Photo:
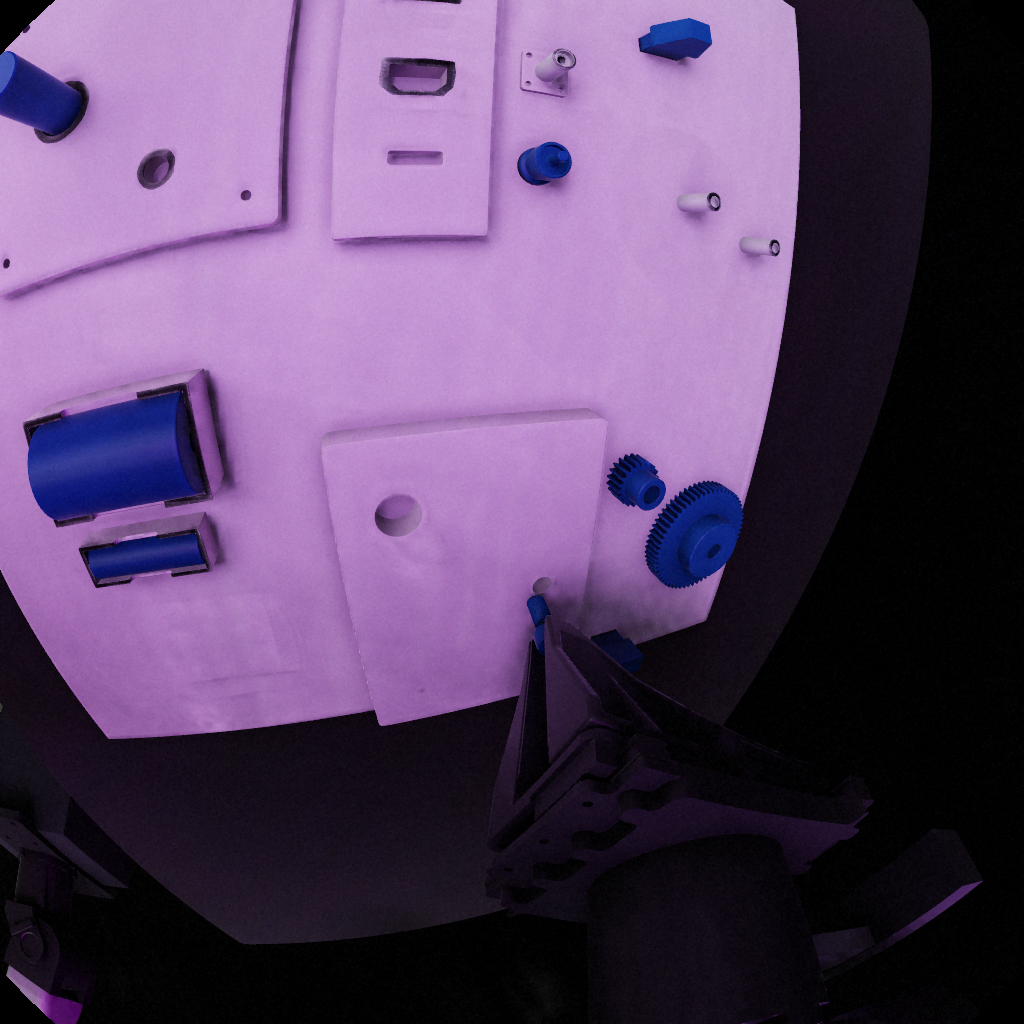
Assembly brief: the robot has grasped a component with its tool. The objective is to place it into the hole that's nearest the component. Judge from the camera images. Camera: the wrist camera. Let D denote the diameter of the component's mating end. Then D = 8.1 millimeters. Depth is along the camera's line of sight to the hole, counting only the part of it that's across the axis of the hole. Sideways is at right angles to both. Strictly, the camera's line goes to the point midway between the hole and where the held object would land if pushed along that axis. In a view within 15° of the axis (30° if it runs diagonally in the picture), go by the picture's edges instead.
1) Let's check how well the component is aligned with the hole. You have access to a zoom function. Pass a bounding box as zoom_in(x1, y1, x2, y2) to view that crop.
zoom_in(460, 540, 560, 640)
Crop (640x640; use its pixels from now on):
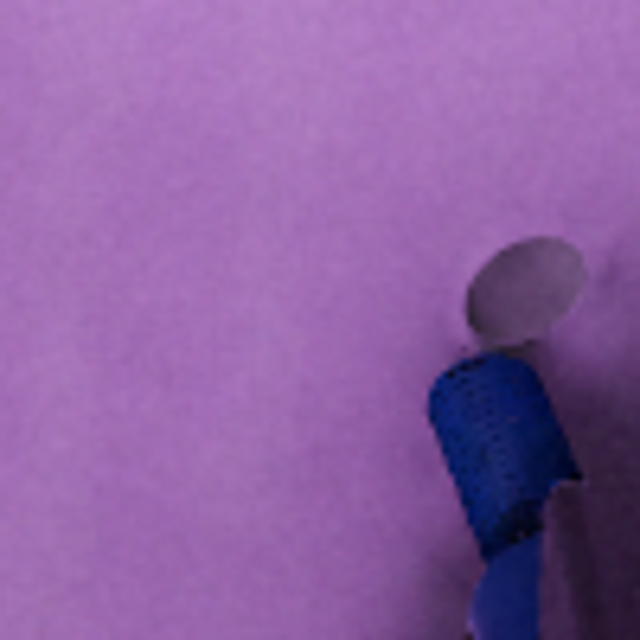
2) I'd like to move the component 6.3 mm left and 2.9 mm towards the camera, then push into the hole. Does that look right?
No. That move goes the wrong way. Swing the component's rear end 7° right and 5° away from the camera, pivoting on its leading end. Shift the component 6.3 mm right and 2.9 mm towards the camera. Then guide it straight in.
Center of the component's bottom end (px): (483, 395)
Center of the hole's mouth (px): (526, 291)
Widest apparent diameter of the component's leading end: 119 px
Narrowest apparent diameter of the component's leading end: 86 px
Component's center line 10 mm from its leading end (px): (521, 489)
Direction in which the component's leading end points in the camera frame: [-0.21, -0.47, 0.85]
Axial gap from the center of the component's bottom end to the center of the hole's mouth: 3.4 mm
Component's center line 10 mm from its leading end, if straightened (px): (541, 487)
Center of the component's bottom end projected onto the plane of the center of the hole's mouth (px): (465, 365)
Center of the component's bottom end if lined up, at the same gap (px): (546, 320)
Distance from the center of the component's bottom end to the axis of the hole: 7.0 mm
